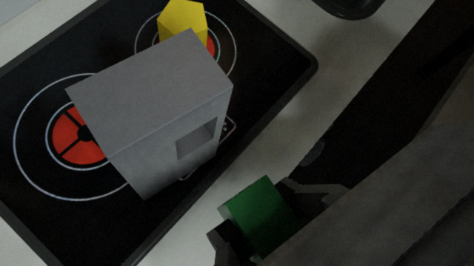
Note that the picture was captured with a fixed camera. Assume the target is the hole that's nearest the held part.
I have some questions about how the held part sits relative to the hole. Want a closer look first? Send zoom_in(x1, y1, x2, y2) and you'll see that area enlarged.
zoom_in(80, 60, 280, 260)
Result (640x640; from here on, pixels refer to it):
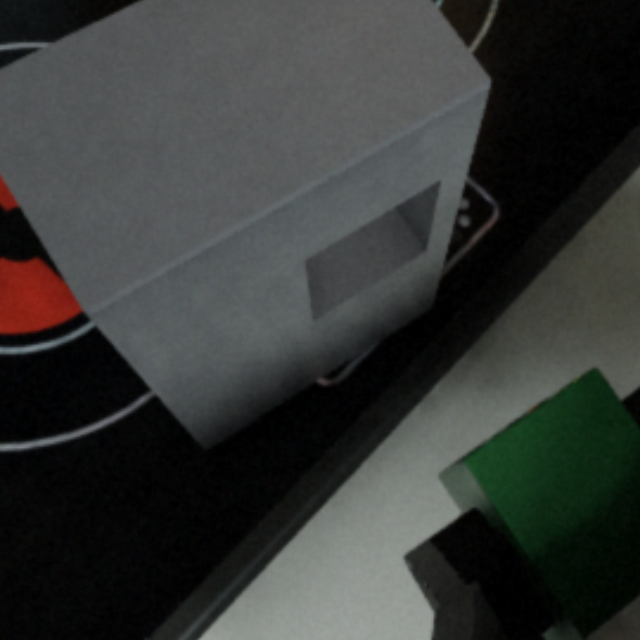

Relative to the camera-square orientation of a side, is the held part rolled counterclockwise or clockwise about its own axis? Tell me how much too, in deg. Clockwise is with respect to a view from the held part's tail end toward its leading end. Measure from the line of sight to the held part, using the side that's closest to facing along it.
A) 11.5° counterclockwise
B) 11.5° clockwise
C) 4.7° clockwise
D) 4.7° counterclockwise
B

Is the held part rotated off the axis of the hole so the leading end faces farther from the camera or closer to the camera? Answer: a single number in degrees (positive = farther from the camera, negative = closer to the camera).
-3.8

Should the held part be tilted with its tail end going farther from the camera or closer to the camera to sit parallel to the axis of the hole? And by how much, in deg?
3.8° closer

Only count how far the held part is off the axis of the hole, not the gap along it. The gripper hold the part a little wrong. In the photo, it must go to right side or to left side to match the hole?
Left side

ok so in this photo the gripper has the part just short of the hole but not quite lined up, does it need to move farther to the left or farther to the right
farther to the left

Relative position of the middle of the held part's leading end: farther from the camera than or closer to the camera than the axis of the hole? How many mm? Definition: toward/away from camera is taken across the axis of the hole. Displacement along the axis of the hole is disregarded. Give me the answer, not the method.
4.2 mm closer

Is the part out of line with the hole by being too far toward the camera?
Yes

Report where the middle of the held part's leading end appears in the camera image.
(510, 424)

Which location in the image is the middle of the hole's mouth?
(372, 255)

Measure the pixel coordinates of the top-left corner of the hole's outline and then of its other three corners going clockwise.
(305, 260), (441, 179), (426, 251), (312, 321)

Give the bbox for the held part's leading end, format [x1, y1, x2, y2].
[435, 365, 597, 475]

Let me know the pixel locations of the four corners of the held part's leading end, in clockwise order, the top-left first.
(435, 475), (548, 396), (597, 365), (462, 459)

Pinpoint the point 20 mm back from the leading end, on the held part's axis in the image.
(577, 522)

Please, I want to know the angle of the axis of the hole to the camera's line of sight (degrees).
75.4

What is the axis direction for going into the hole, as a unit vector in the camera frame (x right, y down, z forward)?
[-0.57, -0.80, 0.20]

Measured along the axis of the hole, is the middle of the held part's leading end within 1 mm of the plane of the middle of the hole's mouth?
no

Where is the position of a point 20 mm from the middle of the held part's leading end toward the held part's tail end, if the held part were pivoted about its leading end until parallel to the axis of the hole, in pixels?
(578, 522)
